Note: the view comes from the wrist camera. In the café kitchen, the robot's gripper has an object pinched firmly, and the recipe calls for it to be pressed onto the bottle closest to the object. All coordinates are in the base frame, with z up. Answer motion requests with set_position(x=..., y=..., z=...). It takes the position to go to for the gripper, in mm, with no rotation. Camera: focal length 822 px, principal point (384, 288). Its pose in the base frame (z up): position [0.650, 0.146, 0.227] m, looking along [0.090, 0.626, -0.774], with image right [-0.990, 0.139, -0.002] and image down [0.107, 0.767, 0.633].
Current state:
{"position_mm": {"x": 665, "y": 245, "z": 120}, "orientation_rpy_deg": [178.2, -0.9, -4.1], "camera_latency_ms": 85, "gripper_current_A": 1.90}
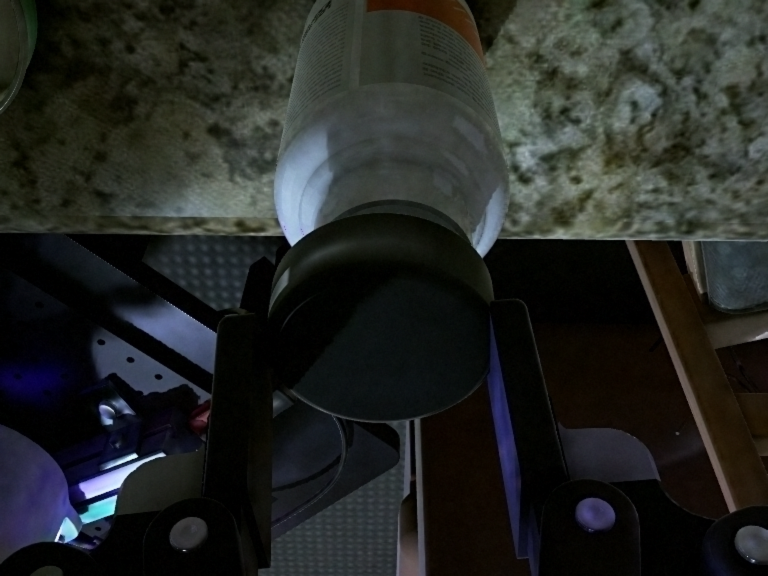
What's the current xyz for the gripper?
{"x": 665, "y": 245, "z": 120}
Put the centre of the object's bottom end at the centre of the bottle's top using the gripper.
set_position(x=663, y=245, z=112)
